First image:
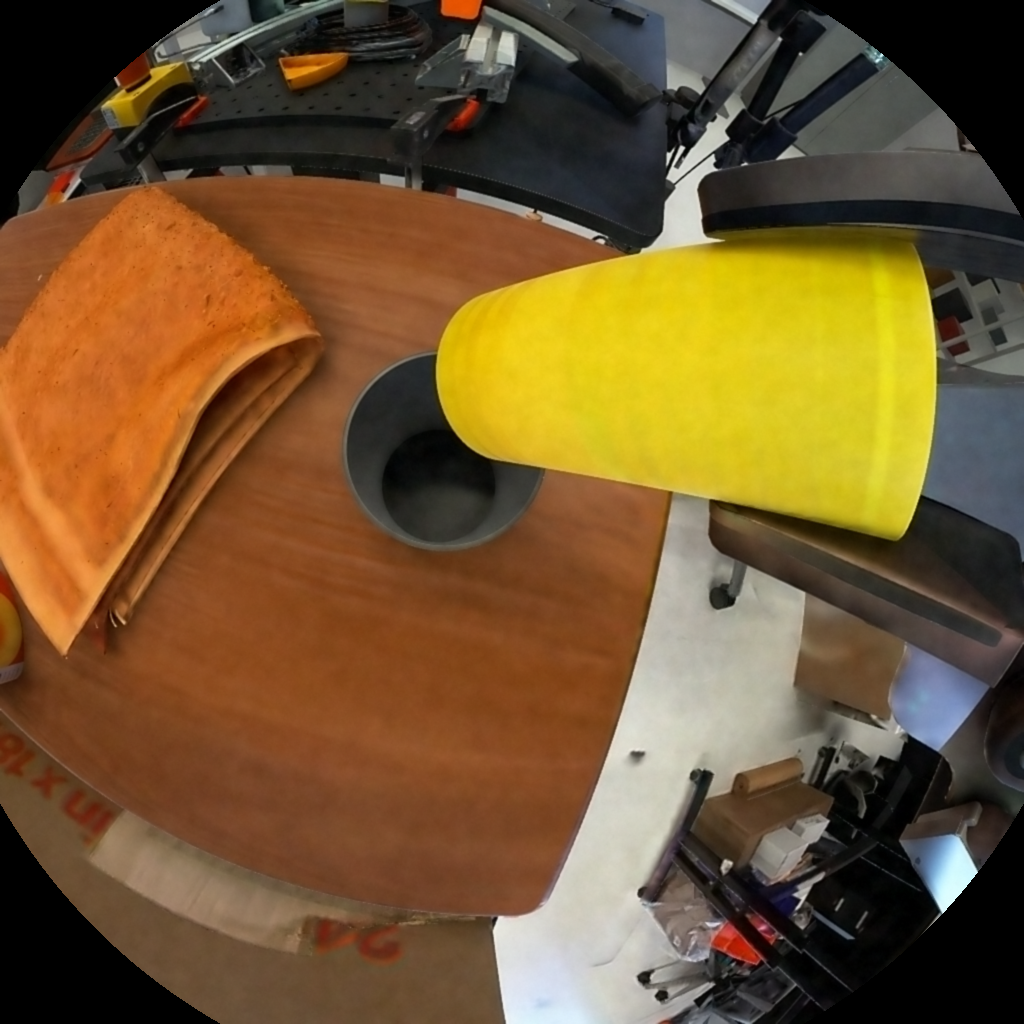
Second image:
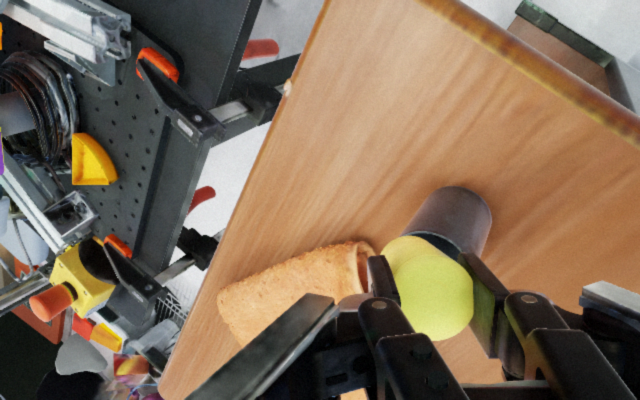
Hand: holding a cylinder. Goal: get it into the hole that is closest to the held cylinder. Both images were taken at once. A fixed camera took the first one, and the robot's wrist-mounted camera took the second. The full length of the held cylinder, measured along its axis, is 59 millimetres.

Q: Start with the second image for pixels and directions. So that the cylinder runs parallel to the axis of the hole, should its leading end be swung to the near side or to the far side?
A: Near side

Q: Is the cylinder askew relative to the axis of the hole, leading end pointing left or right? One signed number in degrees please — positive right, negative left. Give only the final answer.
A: -13

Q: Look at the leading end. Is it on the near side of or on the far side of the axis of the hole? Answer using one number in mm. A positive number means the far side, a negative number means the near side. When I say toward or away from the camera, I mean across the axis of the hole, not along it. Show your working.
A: The second image: leading end at (409, 266), hole at (428, 268)
The first image: leading end at (509, 375), hole at (445, 444)
Let g be the gap along the axis, d the offset away from the second image's camera, and s the offset to the right in the second image
s ≈ -8.7 mm
In the second image it looks 3.4 mm out along the axis: 0.6 g + 0.8 d + 0.02 s = 3.4
In the first image it looks 8.6 mm across the axis (right is positive): -1.0 d + 0.08 s = 8.6
Solving: g = 18.4 mm, d = -9.3 mm
Answer: -9.3

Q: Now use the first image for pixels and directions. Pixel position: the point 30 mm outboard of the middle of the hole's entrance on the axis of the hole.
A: (454, 392)

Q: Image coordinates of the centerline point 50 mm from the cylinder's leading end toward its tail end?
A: (832, 380)

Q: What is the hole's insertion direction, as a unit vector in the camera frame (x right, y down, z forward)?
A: [-0.20, 0.07, 0.98]

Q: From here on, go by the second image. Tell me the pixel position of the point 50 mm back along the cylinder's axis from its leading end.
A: (427, 291)

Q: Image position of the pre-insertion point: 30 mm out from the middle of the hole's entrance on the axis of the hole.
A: (410, 302)

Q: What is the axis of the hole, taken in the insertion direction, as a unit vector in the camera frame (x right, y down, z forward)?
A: [0.48, -0.41, 0.78]

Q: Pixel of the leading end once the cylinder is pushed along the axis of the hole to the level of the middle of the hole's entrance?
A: (420, 247)

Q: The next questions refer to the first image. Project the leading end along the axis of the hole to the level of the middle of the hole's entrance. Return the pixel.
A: (492, 409)
